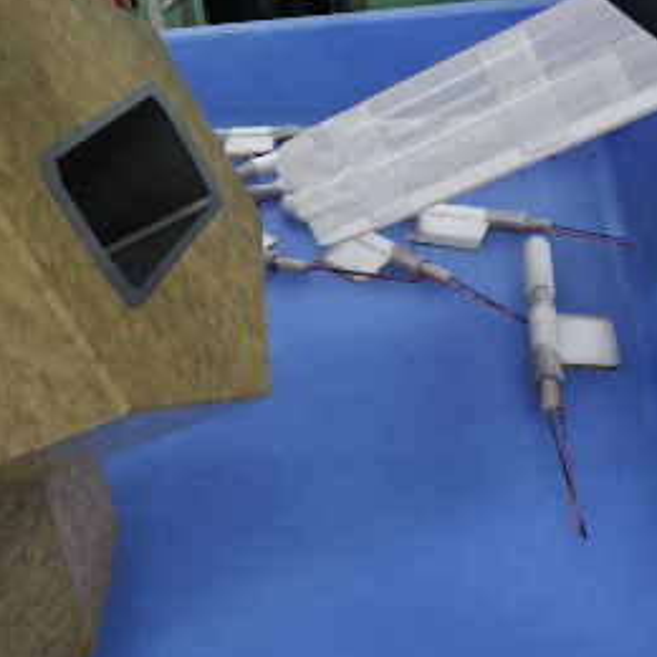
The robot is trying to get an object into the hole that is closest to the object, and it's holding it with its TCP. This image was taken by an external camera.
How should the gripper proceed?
Swing the object's tail end 4° to the near side, pivoting on its leading end. Turn it 12° counterclockwise, as seen from its tail end. Shift the object 8 mm toward the top of the picture and 11 mm to the near side. Then guide it straight in.
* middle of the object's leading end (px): (296, 199)
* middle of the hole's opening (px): (144, 183)
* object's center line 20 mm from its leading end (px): (500, 104)
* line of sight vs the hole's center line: 62°
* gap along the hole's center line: 8 mm
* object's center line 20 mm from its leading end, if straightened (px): (499, 103)
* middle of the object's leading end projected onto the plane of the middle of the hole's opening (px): (225, 233)
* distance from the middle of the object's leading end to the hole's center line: 13 mm
